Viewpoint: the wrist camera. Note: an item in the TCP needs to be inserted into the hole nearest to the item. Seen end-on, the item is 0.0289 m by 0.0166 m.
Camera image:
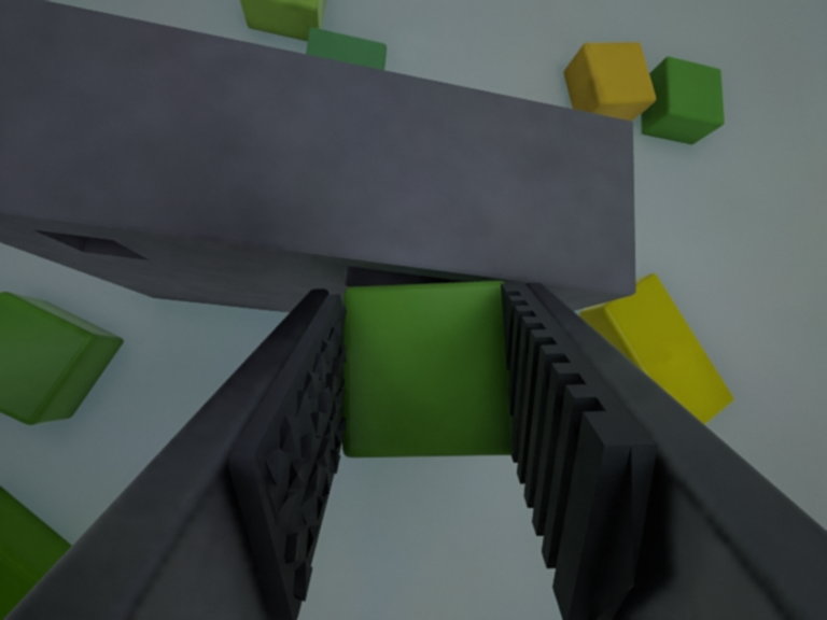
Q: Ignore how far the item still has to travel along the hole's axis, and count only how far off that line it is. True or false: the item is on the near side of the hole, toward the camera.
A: True

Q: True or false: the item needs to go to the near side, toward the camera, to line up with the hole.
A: False

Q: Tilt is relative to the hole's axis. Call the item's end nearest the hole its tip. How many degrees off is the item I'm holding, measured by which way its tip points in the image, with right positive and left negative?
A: -7°

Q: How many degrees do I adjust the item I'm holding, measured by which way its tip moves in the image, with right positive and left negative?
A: 7°

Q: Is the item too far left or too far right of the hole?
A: right

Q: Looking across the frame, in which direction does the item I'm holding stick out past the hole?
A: To the right.
